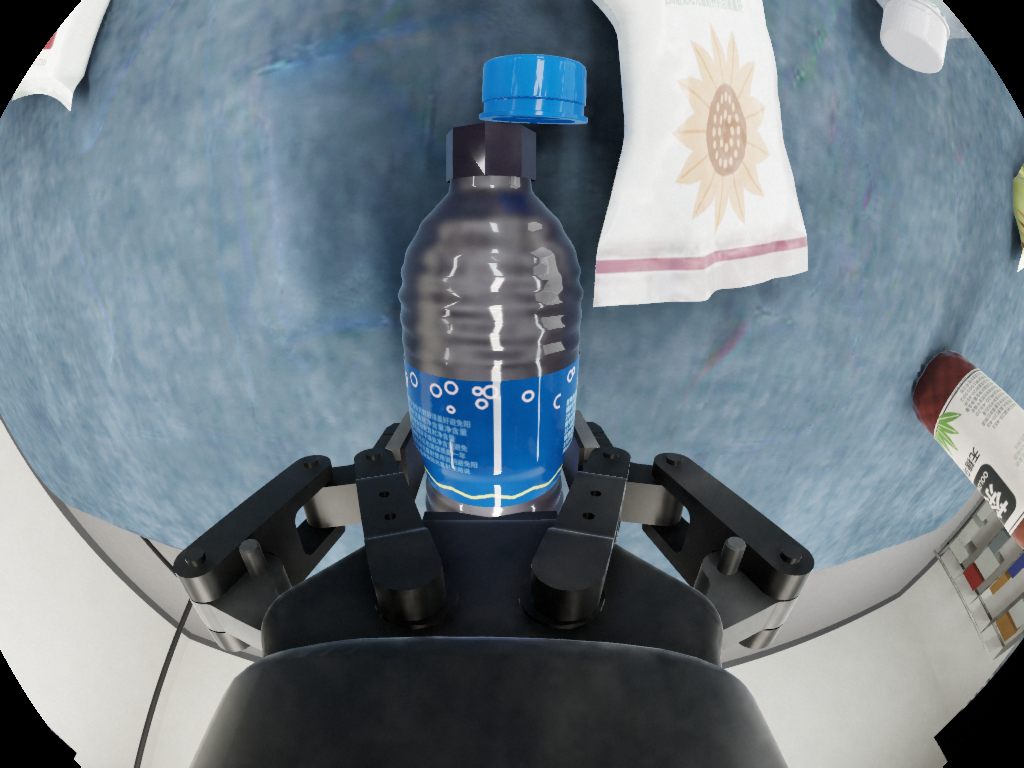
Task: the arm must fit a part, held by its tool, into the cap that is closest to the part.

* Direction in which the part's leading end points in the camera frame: [0.00, -0.92, -0.39]
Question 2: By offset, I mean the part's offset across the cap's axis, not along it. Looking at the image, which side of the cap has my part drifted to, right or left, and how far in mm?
Left, 13 mm
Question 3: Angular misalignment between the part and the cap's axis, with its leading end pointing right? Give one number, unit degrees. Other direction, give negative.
-1
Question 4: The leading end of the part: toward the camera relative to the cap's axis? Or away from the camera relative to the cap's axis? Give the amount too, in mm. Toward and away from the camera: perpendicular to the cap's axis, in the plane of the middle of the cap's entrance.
Unclear from this view: probably between 7 mm toward and 7 mm away. A closer look or another angle would help.
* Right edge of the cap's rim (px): x=575, y=122
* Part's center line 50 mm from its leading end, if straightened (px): x=490, y=288
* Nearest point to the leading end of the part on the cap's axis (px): x=533, y=134
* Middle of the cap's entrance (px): x=533, y=119
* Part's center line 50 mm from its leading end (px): x=490, y=296
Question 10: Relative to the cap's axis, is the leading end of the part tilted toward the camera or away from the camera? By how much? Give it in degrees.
Away, 11°
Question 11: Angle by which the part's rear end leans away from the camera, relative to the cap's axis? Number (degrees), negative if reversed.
-11
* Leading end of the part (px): x=490, y=133
